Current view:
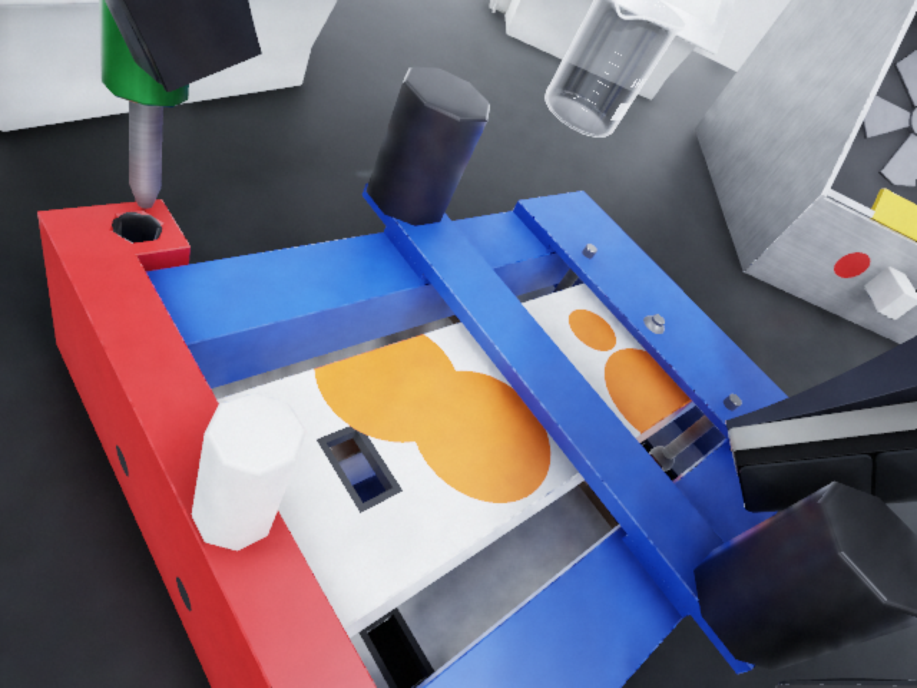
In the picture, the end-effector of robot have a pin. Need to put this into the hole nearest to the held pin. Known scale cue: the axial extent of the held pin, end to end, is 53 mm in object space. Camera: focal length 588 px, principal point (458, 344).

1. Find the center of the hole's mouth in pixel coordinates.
(137, 226)
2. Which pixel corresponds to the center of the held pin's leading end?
(145, 206)
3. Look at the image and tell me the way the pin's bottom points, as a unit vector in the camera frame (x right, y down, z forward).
[-0.29, 0.79, 0.54]
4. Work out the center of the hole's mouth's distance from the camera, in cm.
14.5 cm
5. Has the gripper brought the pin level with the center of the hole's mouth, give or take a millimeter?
Yes
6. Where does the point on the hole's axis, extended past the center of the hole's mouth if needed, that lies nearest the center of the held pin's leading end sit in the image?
(137, 224)
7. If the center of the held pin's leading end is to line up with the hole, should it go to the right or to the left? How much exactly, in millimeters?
Left, 1.3 mm
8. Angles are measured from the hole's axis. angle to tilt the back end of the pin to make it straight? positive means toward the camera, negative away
+14°
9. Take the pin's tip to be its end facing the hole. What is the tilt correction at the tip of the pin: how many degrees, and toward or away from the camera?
14° away from the camera
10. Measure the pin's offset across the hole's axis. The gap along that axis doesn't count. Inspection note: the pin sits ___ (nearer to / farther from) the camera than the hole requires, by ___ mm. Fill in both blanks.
Farther from, 6.0 mm
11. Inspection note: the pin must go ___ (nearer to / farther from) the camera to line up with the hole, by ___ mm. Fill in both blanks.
Nearer to, 6.0 mm
